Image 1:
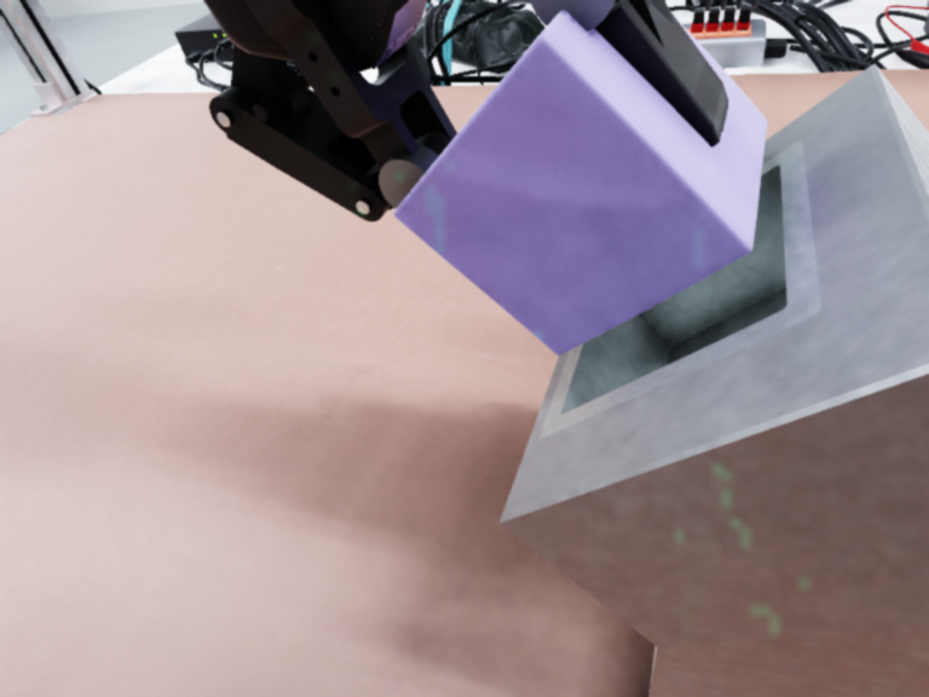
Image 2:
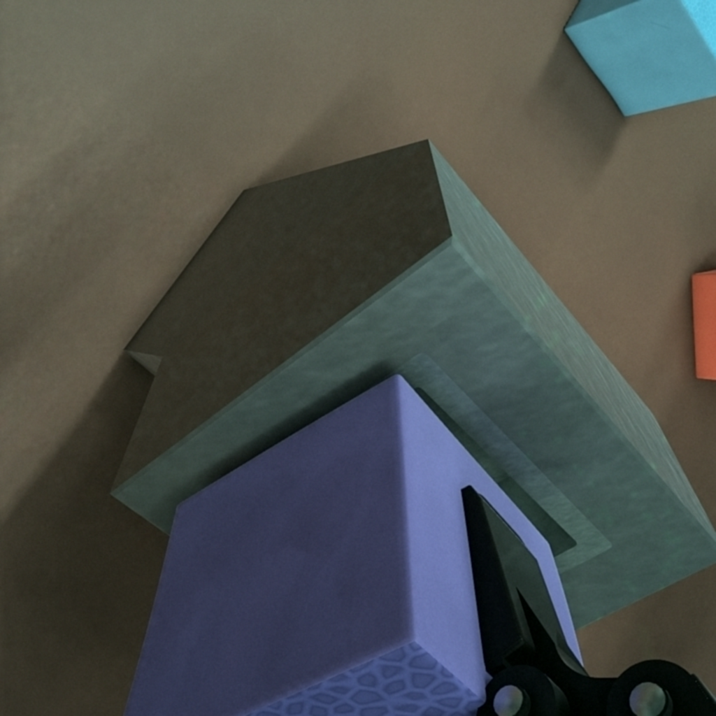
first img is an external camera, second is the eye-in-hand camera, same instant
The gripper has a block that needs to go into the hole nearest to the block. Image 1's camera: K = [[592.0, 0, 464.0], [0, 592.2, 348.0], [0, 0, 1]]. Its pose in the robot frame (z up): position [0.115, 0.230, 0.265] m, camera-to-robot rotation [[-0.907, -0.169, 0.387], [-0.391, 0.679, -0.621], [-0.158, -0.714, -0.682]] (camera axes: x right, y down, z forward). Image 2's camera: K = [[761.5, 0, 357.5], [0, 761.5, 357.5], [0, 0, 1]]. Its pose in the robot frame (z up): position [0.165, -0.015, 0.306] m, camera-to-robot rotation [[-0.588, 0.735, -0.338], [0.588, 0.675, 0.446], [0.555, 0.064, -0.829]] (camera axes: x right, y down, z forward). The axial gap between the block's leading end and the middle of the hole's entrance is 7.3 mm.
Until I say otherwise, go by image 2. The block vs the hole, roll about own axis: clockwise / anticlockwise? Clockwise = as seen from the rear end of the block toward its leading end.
Clockwise

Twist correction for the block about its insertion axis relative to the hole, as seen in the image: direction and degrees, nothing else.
counterclockwise 4°
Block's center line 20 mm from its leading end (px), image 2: (367, 596)
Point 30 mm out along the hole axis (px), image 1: (591, 212)
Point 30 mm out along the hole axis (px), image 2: (404, 640)
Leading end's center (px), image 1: (661, 243)
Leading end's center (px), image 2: (366, 523)
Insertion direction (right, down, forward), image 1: [0.74, 0.64, 0.23]

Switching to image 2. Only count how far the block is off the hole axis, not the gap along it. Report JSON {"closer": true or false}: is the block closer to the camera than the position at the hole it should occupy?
{"closer": true}

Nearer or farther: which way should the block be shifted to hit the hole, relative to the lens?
Farther
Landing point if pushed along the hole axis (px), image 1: (678, 261)
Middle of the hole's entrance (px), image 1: (669, 291)

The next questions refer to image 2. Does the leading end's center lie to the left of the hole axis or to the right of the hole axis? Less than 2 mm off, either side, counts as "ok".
Left

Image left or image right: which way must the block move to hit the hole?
Image right
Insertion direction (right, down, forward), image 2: [0.00, -0.55, 0.84]
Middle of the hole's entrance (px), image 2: (398, 533)
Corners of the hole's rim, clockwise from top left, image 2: (213, 523), (418, 384), (578, 544), (382, 648)
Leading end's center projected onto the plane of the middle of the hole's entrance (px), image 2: (366, 501)
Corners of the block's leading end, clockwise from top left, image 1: (606, 238), (769, 120), (754, 251), (557, 361)
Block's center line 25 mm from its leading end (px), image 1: (597, 180)

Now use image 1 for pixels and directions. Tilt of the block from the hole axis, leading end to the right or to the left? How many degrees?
1 degree right
